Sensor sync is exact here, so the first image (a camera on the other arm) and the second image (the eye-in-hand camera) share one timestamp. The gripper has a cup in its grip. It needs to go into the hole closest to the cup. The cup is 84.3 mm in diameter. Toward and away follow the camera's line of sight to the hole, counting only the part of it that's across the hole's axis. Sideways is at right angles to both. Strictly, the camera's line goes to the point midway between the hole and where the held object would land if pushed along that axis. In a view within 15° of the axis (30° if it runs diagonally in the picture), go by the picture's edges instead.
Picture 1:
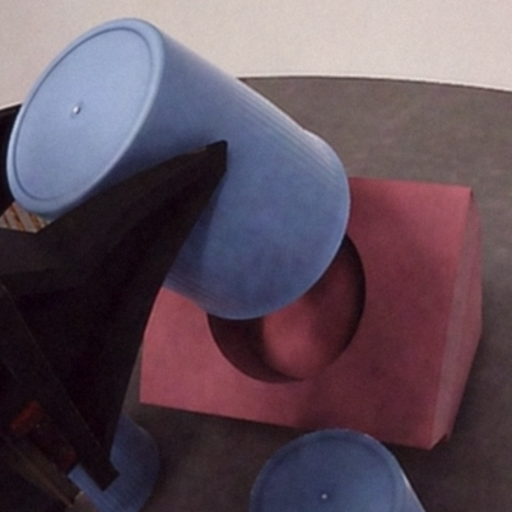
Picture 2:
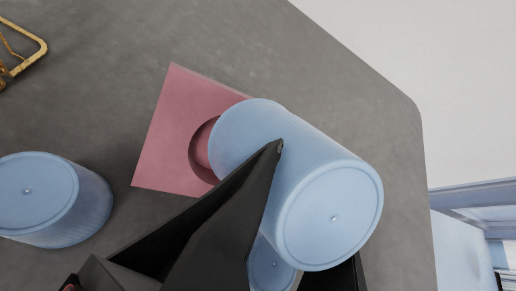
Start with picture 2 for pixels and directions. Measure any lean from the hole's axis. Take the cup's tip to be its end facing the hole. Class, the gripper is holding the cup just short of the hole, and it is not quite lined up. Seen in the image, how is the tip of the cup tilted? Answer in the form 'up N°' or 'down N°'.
down 5.9°

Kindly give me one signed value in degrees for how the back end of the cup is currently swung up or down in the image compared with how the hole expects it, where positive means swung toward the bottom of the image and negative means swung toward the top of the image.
-5.9°

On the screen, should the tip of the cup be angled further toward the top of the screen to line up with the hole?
Yes

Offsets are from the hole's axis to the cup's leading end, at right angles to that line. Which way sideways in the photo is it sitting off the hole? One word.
right

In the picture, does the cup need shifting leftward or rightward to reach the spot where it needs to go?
It needs shifting leftward.

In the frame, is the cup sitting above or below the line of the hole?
Above

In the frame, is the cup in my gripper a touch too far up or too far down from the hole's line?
up

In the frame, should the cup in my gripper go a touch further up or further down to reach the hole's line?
down
